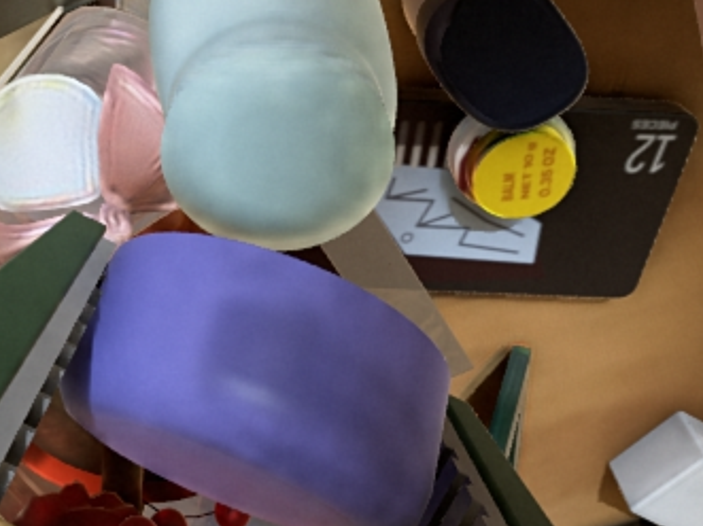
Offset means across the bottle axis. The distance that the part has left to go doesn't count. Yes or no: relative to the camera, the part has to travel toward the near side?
Yes

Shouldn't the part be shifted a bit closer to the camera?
Yes

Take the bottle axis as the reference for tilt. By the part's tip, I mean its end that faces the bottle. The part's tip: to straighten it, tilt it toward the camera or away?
Away, by 24°.

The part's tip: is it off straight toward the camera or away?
Toward, by 24°.

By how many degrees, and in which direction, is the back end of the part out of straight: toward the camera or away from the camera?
24°, away from the camera

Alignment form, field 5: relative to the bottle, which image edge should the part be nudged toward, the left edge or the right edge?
Right edge

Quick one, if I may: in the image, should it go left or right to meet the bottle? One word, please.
right

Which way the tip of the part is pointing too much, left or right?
It points too much to the right.

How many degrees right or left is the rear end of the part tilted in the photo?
20° left.

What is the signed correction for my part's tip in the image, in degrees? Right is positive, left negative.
-20°
